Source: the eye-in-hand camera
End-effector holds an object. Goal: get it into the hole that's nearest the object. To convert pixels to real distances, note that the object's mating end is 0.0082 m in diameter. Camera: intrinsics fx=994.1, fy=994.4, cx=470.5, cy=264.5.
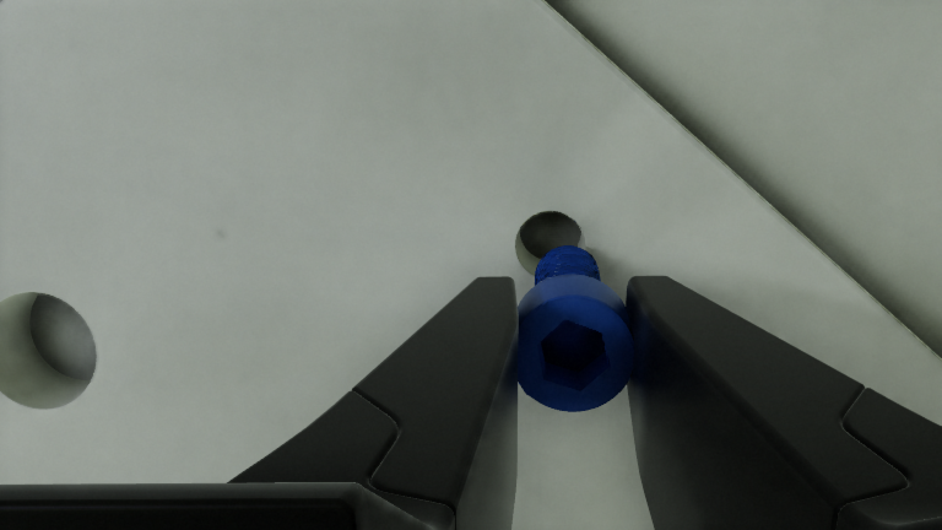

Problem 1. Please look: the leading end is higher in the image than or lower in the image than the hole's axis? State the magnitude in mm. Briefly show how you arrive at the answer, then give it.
Leading end at [567, 274], hole at [550, 245]
Gap along the axis ≈ 2.8 mm
Pushed straight in, it lands at [566, 270]
Its miss has a component of 24.7 px toward the bottom of the picture
Scale that way ≈ 7.46 px/mm
Offset = 24.7 / 7.46 = 3.3 mm
=> Lower, 3.3 mm
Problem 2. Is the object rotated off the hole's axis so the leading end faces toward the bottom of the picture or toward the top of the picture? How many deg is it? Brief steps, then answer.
Leading end at [567, 274]
20 mm back along its center line: [570, 328]
If it were straight, that would be at [569, 309]
The difference has a component of 19.0 px toward the bottom of the picture
At about 8.85 px/mm, that's 19.0 / 8.85 = 2.1 mm
Its back end leans asin(2.1 / 20) = 6° that way, so its leading end points toward the top of the picture
=> Up, 6 degrees
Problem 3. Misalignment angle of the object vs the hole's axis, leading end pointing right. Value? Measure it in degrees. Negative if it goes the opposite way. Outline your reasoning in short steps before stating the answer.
Leading end at [567, 274]
20 mm back along its center line: [570, 328]
If it were straight, that would be at [569, 309]
The difference has a component of 1.6 px right
At about 9.13 px/mm, that's 1.6 / 9.13 = 0.2 mm
Its back end leans asin(0.2 / 20) = 1° that way, so its leading end points left
=> -1
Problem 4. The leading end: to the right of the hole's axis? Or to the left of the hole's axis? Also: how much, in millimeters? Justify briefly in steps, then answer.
Leading end at [567, 274], hole at [550, 245]
Gap along the axis ≈ 2.8 mm
Pushed straight in, it lands at [566, 270]
Its miss has a component of 16.9 px right
Scale that way ≈ 7.6 px/mm
Offset = 16.9 / 7.6 = 2.2 mm
=> Right, 2.2 mm
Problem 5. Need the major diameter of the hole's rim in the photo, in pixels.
69 px
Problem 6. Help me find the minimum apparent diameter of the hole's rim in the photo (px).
66 px
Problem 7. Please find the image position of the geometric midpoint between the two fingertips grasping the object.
[558, 323]
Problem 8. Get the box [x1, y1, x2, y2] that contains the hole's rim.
[516, 211, 584, 279]
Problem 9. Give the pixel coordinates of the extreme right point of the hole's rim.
[584, 246]
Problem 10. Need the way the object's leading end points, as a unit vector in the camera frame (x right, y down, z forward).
[0.07, -0.29, 0.96]
